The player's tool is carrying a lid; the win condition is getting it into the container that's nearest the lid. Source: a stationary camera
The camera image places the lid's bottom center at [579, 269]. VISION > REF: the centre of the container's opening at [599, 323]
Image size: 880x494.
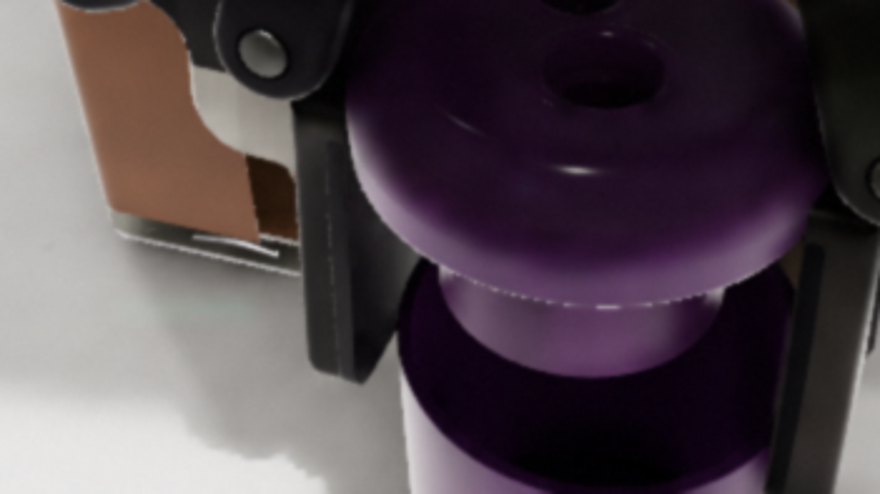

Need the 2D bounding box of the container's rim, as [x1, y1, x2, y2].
[411, 189, 795, 487]
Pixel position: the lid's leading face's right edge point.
[723, 279]
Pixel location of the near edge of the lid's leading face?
[575, 376]
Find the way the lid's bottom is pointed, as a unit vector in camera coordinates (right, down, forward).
[0.05, 0.81, 0.59]
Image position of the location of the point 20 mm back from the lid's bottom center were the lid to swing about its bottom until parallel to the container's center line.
[582, 127]
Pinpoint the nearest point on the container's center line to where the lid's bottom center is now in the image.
[601, 283]
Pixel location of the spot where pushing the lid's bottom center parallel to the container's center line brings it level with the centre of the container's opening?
[578, 309]
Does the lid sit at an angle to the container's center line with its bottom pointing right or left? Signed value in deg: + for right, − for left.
-1
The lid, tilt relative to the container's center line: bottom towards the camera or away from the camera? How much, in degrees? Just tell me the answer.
Towards, 4 degrees
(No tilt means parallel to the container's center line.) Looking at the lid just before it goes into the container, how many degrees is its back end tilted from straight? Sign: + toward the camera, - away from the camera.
-4°
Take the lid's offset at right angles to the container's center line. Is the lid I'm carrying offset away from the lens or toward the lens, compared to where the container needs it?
It's offset away from the lens.
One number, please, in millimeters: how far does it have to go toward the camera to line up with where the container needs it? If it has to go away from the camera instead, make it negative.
+2 mm
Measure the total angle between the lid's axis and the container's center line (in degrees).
4 degrees
